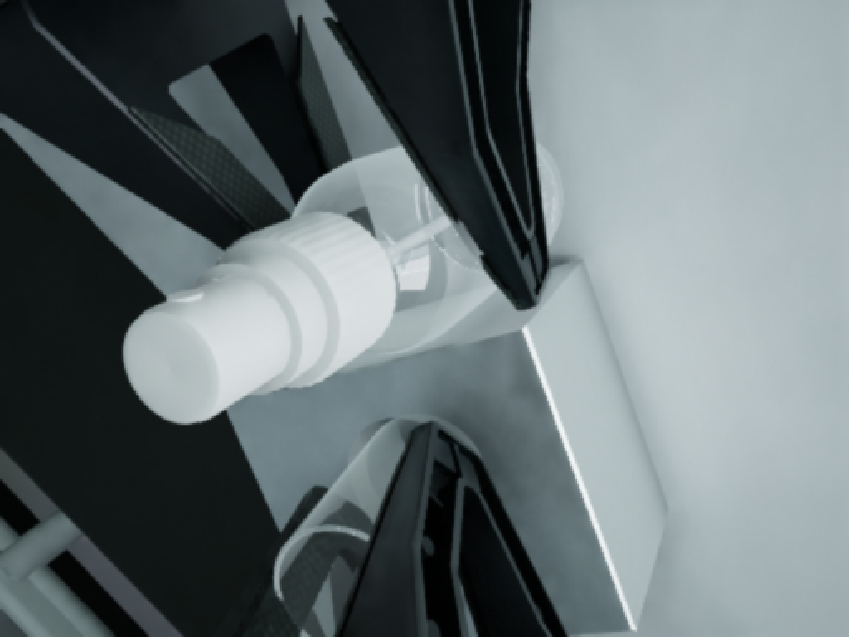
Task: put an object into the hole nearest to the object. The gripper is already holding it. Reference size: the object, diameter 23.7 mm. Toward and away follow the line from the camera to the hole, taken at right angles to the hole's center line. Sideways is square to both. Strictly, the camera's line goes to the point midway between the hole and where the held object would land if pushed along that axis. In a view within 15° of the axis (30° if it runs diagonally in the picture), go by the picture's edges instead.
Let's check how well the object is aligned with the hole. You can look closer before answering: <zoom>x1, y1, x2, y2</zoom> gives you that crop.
<zoom>250, 297, 590, 637</zoom>
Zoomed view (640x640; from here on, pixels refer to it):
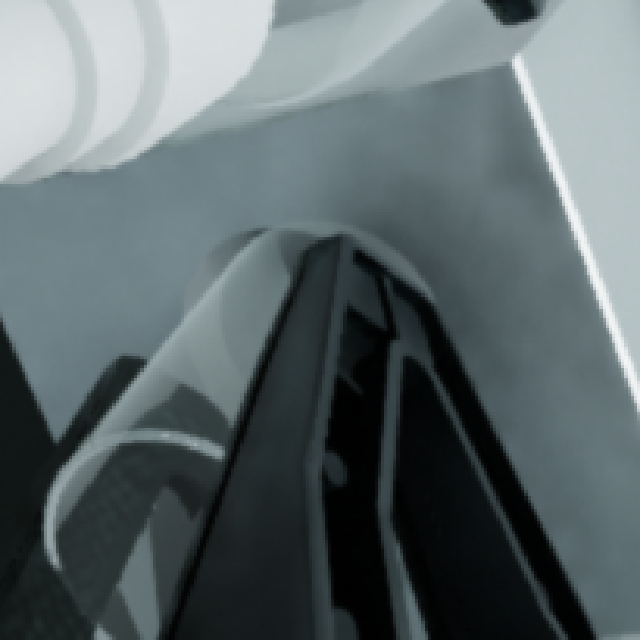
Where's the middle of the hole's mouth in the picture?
(296, 344)
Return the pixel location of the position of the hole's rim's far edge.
(235, 420)
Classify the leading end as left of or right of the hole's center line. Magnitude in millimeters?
1.5 mm right
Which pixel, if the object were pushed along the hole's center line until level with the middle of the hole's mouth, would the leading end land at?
(345, 308)
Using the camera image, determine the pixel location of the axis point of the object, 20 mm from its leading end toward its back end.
(262, 429)
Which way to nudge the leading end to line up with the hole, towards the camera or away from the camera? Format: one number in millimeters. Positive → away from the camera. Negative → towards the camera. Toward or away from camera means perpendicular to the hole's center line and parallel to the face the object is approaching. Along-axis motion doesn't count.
7.7
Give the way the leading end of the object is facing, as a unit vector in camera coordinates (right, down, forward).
[0.30, -0.29, 0.91]
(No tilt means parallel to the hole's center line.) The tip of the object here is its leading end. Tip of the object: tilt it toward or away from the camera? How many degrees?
Toward, 5°
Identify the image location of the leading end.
(329, 328)
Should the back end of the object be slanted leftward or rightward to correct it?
It should be slanted leftward.
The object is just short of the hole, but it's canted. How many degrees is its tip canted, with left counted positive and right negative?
+3°
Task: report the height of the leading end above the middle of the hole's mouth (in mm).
4.5
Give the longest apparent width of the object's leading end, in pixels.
236
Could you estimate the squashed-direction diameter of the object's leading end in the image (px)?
199
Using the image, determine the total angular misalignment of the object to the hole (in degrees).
6
